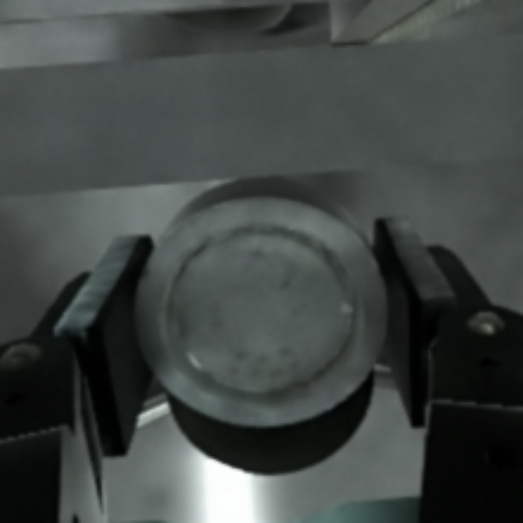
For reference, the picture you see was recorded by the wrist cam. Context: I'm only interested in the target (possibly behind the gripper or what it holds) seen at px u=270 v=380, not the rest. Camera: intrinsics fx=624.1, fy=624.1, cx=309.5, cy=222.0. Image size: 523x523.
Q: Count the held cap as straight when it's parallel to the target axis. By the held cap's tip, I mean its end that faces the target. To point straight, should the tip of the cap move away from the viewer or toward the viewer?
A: away
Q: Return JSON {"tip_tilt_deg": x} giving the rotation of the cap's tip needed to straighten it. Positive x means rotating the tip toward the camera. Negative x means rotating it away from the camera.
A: {"tip_tilt_deg": -8}
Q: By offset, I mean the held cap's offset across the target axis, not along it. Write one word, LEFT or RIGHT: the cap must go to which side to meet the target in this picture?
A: RIGHT
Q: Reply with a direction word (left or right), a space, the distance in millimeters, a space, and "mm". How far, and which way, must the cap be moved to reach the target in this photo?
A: right 1.1 mm
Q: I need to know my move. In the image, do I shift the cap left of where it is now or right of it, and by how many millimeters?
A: Right of it, 1.1 mm
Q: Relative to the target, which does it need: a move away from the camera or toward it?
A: away
